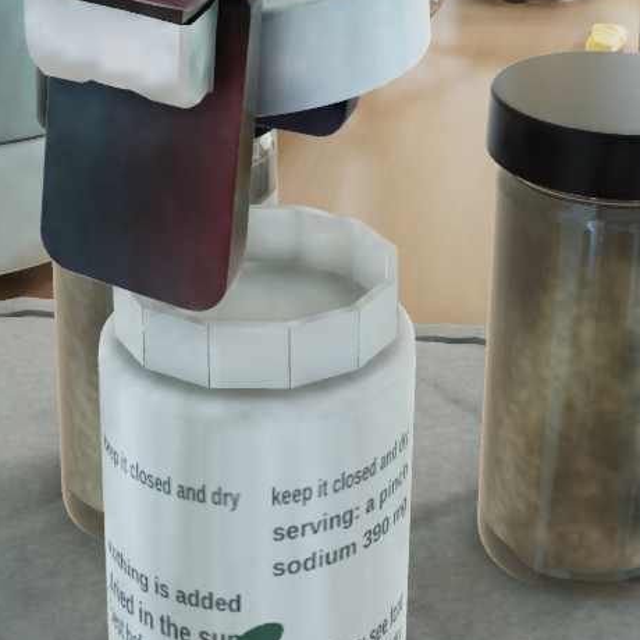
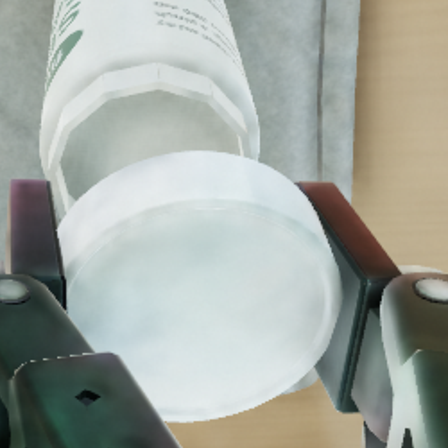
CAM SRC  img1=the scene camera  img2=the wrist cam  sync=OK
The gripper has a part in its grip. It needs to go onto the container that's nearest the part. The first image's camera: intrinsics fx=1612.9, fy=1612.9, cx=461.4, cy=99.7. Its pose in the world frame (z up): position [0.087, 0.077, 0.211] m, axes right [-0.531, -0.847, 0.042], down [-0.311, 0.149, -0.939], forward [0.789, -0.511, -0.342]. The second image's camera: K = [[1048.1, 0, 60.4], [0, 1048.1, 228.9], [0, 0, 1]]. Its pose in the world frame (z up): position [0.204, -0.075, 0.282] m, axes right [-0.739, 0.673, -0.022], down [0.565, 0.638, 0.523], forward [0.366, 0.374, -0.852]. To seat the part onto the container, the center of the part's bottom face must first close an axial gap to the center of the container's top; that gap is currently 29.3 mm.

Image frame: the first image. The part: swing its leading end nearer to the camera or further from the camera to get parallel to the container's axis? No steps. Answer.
nearer
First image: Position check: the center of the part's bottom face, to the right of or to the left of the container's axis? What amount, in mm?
0 mm
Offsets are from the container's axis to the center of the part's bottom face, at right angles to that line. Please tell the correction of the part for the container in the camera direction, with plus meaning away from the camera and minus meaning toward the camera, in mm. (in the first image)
+4 mm
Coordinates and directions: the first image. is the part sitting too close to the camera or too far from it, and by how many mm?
too close to the camera, 4 mm
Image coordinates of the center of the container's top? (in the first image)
(259, 260)
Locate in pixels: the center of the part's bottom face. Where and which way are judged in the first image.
(254, 48)
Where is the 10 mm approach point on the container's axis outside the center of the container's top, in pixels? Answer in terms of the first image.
(258, 187)
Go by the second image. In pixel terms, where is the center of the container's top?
(151, 177)
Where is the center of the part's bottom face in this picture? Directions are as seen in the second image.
(185, 268)
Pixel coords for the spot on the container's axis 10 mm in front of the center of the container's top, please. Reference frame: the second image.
(154, 206)
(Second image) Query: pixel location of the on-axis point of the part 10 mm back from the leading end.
(195, 311)
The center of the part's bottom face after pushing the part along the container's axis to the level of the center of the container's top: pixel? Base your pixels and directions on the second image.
(171, 174)
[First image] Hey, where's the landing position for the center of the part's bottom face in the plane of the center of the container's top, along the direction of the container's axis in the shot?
(255, 273)
